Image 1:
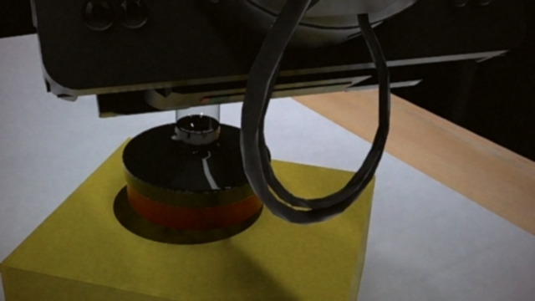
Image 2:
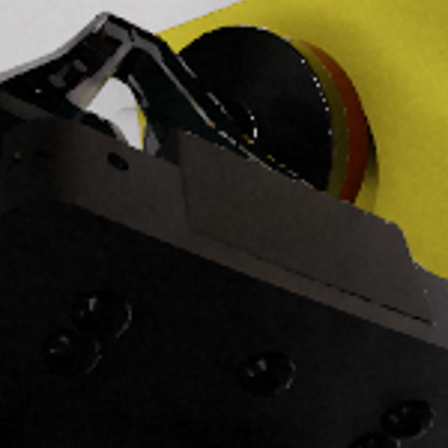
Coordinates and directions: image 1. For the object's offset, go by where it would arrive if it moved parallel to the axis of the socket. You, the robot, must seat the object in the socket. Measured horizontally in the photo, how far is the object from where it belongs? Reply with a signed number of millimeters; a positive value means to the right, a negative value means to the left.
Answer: +2.9 mm

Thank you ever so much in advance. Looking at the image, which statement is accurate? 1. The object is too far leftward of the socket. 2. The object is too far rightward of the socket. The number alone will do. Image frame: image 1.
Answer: 2

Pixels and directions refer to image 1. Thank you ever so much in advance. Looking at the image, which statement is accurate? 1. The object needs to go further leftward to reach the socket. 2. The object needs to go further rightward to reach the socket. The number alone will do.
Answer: 1

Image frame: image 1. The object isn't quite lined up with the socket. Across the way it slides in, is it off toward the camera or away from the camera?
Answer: away
